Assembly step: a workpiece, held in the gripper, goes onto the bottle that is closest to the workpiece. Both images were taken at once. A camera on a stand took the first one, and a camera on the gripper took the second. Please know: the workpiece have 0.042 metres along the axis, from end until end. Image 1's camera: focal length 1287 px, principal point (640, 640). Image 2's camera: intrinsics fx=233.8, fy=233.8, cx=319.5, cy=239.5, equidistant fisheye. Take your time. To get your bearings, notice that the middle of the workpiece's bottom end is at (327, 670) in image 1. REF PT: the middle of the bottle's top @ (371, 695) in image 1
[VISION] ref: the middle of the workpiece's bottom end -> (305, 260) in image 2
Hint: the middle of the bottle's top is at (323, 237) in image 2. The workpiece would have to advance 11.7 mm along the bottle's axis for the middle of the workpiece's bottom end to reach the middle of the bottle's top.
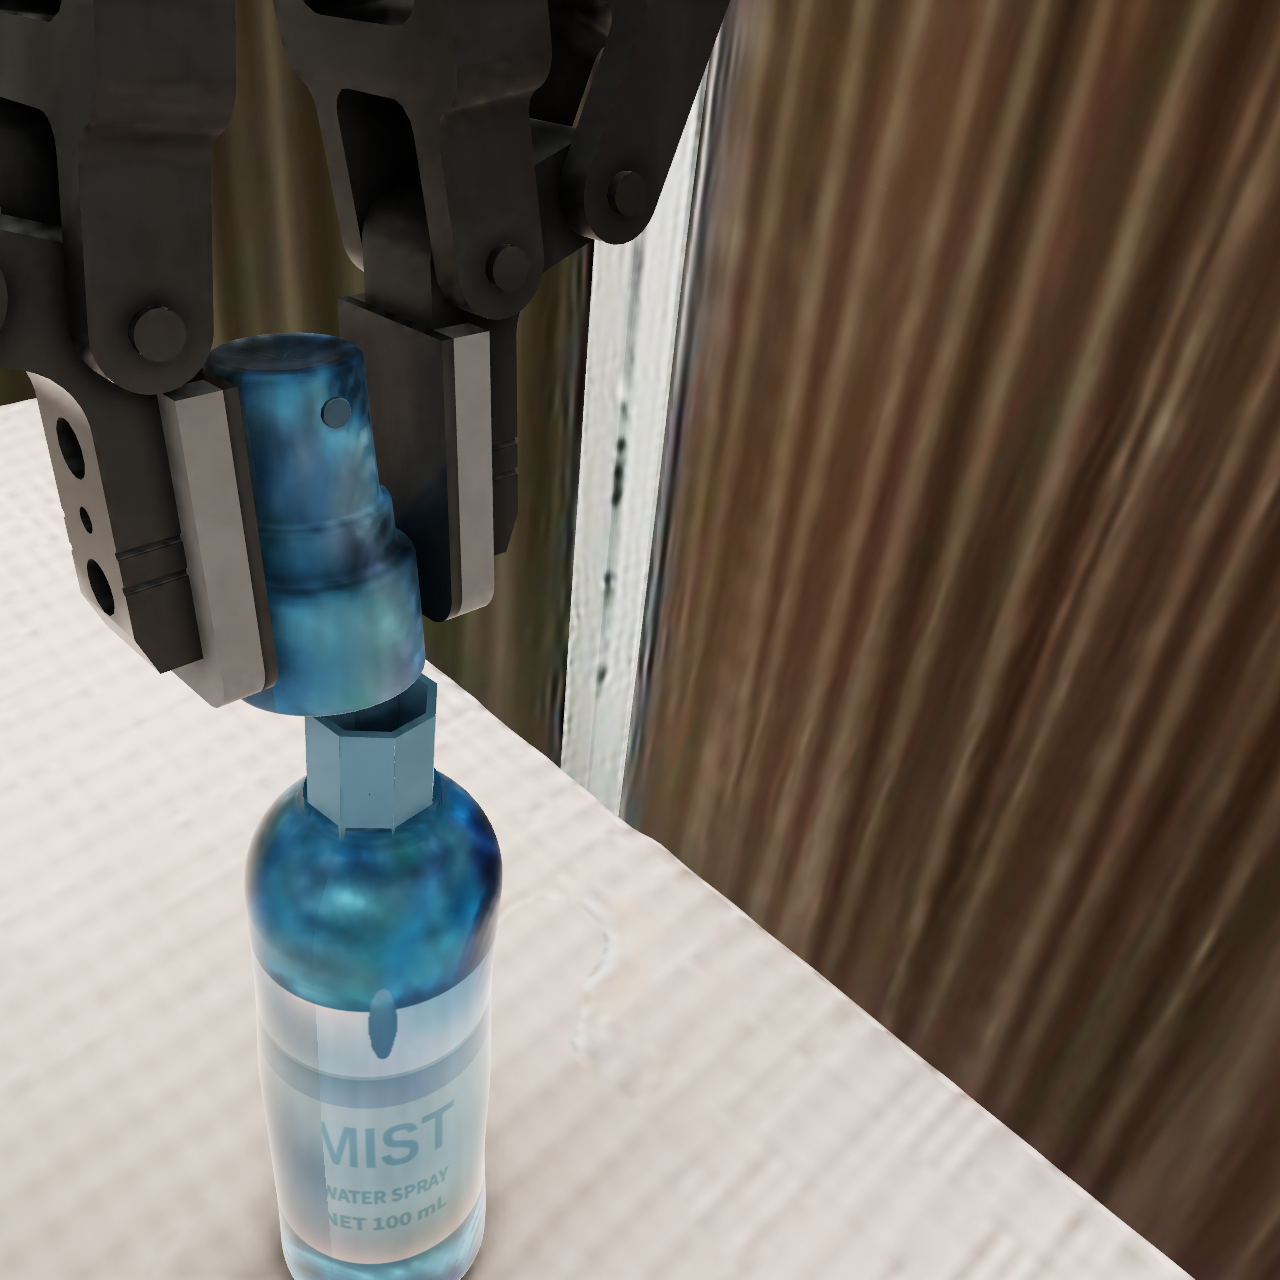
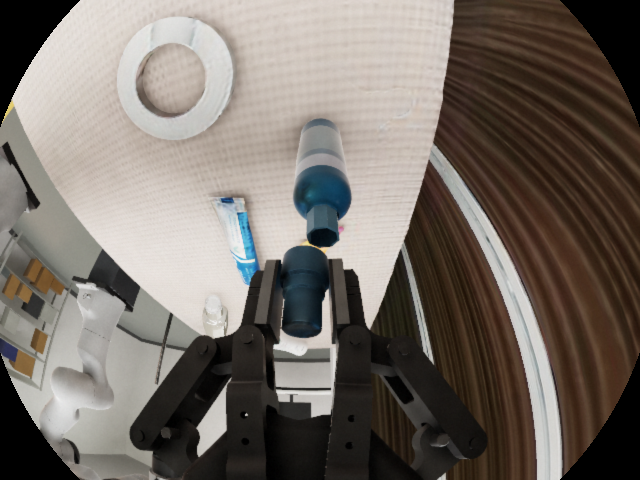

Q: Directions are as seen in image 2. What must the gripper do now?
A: Swing the workpiece's back end 7.4° further from the camera, pivoting on its leading end. Move the workpiece 9.5 mm to the right and 5.3 mm nearer to the camera. Then slide it straight on.
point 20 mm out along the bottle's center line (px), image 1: (370, 575)
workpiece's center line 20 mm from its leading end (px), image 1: (312, 527)
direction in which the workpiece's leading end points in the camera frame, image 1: [-0.03, 0.87, 0.49]
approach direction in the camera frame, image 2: [-0.01, -0.76, 0.64]
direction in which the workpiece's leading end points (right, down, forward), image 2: [-0.02, -0.68, 0.74]
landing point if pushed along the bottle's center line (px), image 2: (306, 243)
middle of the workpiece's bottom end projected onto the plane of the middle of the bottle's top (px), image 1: (330, 740)
